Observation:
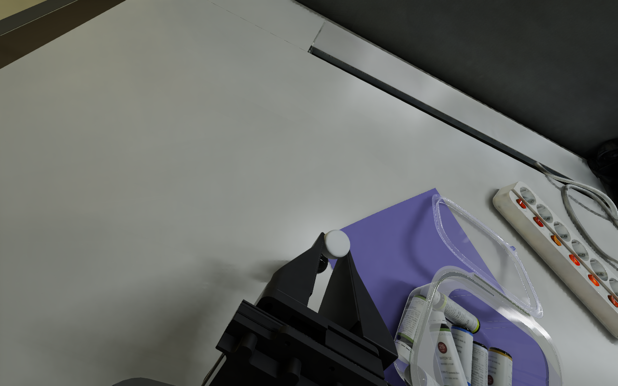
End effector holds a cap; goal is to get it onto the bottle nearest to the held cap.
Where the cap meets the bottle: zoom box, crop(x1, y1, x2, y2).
crop(280, 200, 380, 300)
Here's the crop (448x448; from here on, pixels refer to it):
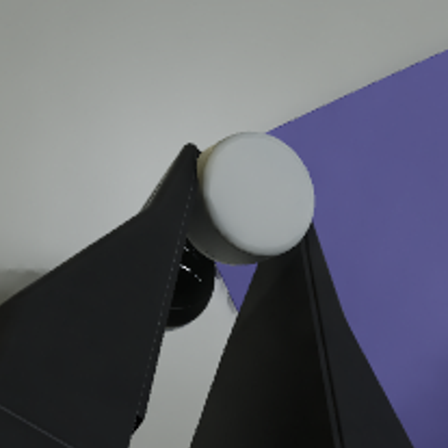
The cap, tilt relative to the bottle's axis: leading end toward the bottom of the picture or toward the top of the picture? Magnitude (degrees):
0°
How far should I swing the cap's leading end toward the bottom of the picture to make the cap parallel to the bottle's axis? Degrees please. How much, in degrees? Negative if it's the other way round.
0
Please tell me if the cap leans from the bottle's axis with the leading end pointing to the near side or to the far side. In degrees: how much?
0°
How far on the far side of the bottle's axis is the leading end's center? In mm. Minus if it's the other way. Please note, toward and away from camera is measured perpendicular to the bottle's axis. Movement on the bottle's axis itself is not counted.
-3
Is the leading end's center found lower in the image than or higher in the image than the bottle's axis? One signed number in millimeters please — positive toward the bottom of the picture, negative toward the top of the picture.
-7
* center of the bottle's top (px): [181, 267]
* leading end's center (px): [229, 205]
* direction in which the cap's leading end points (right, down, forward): [-0.29, 0.41, 0.87]
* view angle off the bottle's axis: 22°
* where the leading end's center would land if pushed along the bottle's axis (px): [158, 241]
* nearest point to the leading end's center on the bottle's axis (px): [258, 236]
